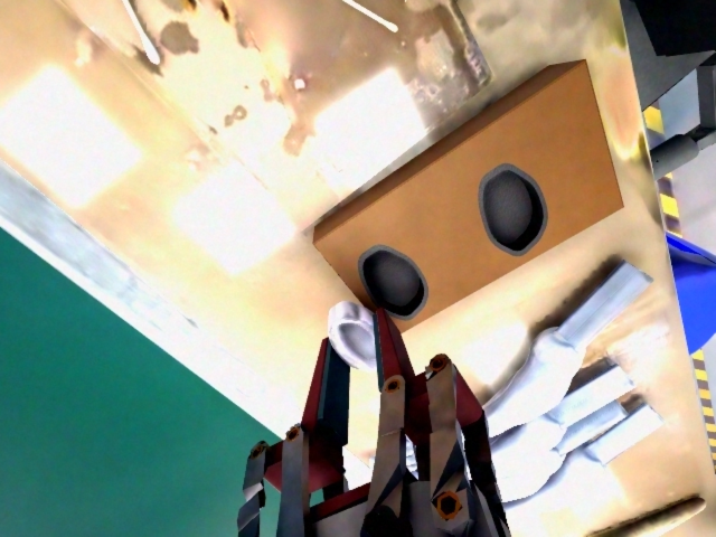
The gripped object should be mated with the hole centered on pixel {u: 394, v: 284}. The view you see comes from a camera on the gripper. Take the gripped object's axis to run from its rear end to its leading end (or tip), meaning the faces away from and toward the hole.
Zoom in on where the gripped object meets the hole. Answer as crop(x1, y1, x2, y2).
crop(280, 200, 500, 420)
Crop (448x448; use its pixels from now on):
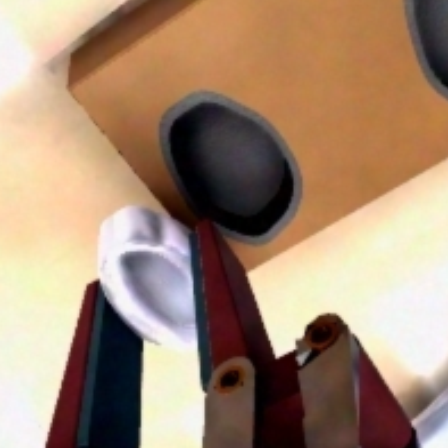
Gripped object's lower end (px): (162, 263)
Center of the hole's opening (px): (233, 172)
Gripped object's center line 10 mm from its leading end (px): (165, 286)
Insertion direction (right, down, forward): [-0.08, -0.46, 0.89]
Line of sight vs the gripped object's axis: 41°
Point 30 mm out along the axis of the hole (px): (255, 232)
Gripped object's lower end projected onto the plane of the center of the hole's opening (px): (160, 251)
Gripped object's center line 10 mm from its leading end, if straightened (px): (164, 285)

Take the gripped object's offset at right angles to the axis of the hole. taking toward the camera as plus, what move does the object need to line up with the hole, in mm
+21.6 mm

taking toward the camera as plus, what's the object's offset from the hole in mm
-21.6 mm

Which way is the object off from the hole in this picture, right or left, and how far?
Left, 26.6 mm

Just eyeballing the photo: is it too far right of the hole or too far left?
It's too far left.
